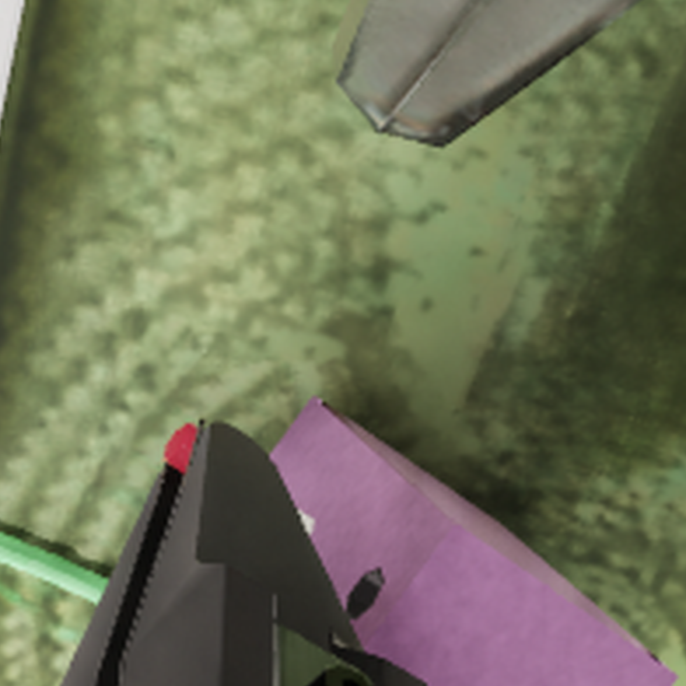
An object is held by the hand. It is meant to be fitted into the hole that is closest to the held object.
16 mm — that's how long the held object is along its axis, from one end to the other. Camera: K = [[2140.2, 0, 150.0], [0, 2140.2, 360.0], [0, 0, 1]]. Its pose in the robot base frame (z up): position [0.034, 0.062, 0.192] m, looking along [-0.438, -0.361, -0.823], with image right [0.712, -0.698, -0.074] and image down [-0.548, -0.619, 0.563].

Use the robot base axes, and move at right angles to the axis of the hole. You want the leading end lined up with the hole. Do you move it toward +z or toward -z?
+z

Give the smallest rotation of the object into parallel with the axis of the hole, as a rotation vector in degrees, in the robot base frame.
[1, 0, 0]

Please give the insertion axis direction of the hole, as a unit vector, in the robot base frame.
[0.14, -0.99, 0.00]

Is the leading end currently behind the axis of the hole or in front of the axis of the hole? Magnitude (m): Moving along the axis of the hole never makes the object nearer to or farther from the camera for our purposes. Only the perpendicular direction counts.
0.004 m behind

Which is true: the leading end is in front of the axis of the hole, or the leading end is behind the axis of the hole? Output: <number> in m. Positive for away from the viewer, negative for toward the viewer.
0.004
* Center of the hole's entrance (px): (364, 594)
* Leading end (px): (306, 532)
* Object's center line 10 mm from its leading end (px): (222, 474)
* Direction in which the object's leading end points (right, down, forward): [0.78, 0.55, 0.29]
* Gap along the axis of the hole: 0.006 m
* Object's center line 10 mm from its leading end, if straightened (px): (221, 475)
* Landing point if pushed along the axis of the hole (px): (358, 567)
